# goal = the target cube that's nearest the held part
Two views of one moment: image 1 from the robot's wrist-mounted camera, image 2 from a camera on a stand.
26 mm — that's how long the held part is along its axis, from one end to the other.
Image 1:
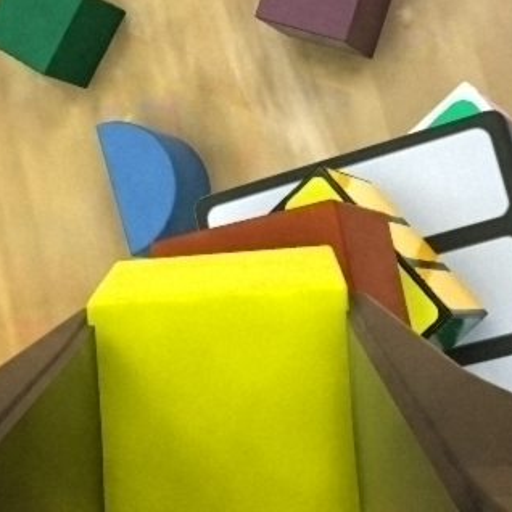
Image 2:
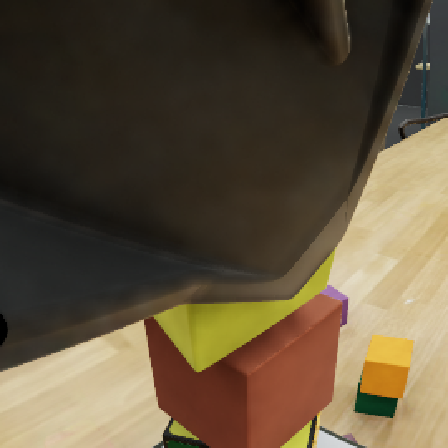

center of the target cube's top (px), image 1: (257, 322)
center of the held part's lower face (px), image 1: (231, 360)
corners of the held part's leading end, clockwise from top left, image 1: (114, 260), (332, 244), (349, 459), (133, 474)
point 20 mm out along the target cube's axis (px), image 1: (193, 324)
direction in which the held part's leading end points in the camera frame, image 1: [0.05, -0.05, 1.00]
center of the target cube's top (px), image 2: (242, 306)
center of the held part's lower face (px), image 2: (218, 277)
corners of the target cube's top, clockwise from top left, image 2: (139, 308), (240, 259), (345, 300), (246, 375)
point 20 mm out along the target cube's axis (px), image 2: (239, 200)
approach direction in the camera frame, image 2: [0.03, 0.97, 0.24]
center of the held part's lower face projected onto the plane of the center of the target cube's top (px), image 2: (220, 313)
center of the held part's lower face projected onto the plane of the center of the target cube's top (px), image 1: (253, 358)
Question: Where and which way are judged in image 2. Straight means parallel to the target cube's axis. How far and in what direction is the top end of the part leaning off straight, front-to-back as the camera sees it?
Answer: 23° toward the camera
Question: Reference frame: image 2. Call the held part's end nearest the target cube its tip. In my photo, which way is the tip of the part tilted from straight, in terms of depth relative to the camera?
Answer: Away from the camera
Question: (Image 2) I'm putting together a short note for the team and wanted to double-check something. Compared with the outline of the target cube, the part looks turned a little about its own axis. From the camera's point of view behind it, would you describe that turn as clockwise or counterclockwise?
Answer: Clockwise
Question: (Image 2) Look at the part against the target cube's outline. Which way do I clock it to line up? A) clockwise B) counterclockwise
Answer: B
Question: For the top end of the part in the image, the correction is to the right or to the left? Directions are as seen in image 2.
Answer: left
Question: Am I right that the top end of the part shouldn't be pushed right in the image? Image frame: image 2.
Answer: Yes
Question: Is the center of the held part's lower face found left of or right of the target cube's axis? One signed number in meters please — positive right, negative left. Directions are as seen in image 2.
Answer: -0.0040
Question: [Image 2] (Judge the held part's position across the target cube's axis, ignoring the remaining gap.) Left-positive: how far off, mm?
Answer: 4.0 mm
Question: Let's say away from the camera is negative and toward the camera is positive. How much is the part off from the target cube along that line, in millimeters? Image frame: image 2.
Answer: +1.9 mm
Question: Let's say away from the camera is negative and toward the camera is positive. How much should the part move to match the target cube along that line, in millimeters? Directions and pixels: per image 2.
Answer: -1.9 mm
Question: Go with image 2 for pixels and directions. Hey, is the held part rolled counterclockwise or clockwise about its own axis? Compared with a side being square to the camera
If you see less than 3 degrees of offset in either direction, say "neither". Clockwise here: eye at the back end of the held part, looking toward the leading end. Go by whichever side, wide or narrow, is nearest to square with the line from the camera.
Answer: counterclockwise
